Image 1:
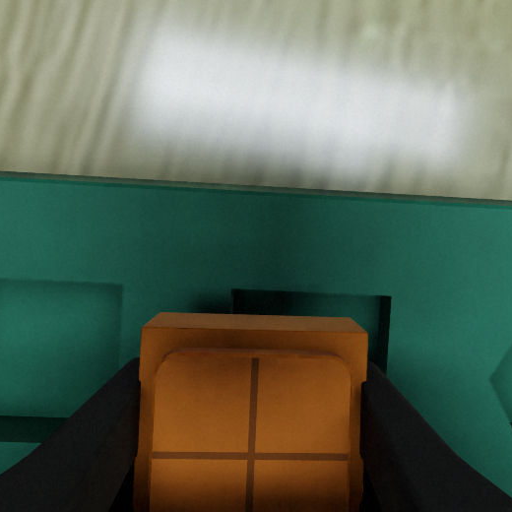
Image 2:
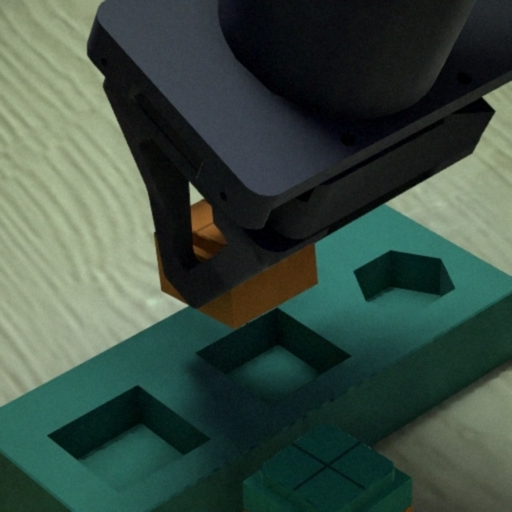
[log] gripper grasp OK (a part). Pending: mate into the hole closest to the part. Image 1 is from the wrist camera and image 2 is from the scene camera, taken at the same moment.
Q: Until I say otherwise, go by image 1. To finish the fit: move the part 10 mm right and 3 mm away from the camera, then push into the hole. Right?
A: No. Tilt the part's tail end 6° away from the camera, pivoting on its leading end. Then make that move, and guide it straight in.
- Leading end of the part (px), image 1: (252, 412)
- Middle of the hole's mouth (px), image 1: (307, 372)
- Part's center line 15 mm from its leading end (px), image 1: (251, 437)
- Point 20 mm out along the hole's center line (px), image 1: (312, 405)
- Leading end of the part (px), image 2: (239, 287)
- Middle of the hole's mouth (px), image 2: (273, 354)
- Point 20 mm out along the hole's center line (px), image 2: (271, 300)
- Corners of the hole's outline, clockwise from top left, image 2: (194, 353), (277, 307), (352, 356), (269, 405)
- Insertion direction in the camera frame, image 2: [0.03, 0.82, 0.58]
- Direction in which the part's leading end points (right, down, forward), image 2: [0.09, 0.86, 0.50]
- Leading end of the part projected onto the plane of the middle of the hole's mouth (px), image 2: (242, 367)
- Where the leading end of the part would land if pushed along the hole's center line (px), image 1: (255, 362)
